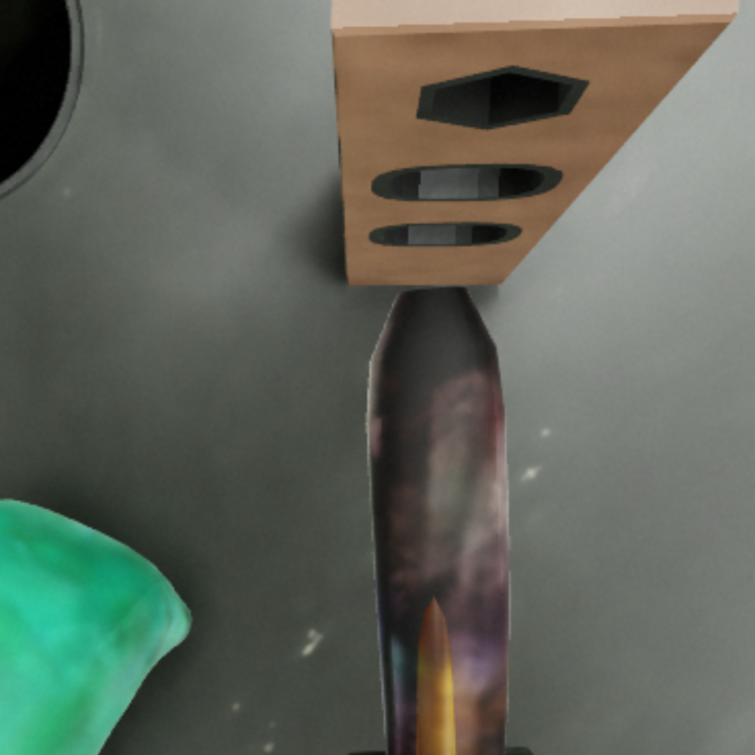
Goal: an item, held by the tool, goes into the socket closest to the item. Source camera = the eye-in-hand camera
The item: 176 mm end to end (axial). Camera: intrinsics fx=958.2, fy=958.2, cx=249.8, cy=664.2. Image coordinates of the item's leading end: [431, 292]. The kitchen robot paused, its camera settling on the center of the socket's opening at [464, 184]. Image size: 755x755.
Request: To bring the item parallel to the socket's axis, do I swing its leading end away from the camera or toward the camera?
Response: Toward
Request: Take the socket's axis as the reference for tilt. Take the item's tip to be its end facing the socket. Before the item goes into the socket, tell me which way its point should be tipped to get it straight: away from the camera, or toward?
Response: Toward
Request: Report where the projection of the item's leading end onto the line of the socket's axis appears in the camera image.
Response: [458, 295]
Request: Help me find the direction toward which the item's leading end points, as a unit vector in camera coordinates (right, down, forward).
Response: [-0.03, -0.99, -0.16]
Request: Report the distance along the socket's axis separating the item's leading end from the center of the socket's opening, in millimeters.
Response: 16.3
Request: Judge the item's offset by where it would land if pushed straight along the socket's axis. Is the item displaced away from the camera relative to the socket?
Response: No
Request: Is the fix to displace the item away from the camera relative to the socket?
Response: Yes
